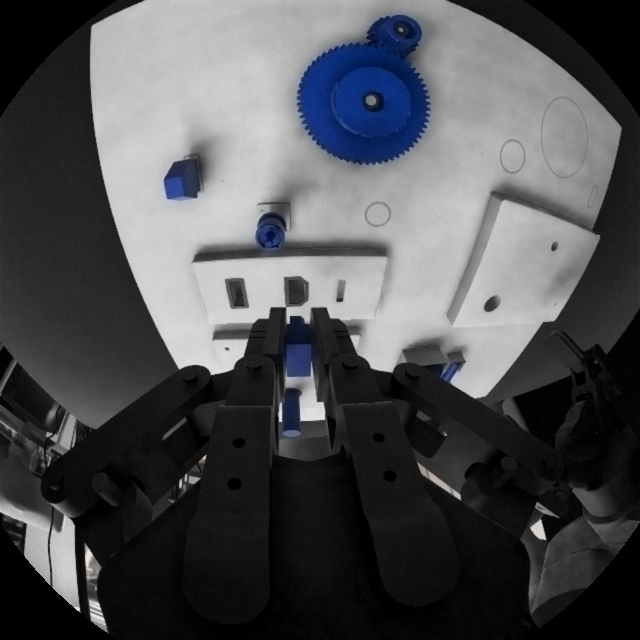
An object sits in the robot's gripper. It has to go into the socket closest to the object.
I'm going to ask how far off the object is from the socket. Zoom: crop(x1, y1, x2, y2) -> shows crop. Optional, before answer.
crop(220, 220, 370, 370)
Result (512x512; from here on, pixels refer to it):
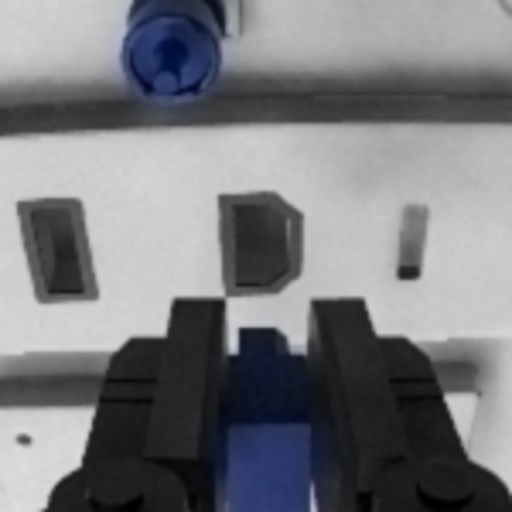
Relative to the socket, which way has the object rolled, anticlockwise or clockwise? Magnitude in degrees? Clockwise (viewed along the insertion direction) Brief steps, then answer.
Across its leading end, its midline runs from [238, 370] to [287, 370]
Matched to the socket, that would run from [238, 371] to [287, 369]
So it's rolled about 2° clockwise
Final answer: 2° clockwise
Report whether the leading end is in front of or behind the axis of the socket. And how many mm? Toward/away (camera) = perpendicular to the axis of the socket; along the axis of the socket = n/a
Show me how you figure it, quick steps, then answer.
Leading end at [262, 370], socket at [261, 247]
Gap along the axis ≈ 27.5 mm
Pushed straight in, it lands at [259, 263]
Its miss has a component of 16.6 px away from the viewer
Scale that way ≈ 4.4 px/mm
Offset = 16.6 / 4.4 = 3.8 mm
Final answer: 3.8 mm behind
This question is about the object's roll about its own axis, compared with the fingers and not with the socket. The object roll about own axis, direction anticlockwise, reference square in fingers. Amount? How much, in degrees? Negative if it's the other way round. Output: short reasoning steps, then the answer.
Across its leading end, its midline runs from [238, 370] to [287, 370]
Square in the fingers, that would run from [238, 370] to [287, 370]
So it's rolled about 0°
Final answer: 0
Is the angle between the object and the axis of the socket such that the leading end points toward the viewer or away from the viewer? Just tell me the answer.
away
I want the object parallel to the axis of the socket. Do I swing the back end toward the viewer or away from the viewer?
away
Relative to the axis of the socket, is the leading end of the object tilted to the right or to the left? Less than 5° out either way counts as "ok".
ok
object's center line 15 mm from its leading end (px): [266, 432]
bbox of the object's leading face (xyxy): [237, 327, 287, 411]
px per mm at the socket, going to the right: 5.6
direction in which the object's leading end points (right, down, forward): [-0.10, -0.57, 0.81]
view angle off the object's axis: 37°
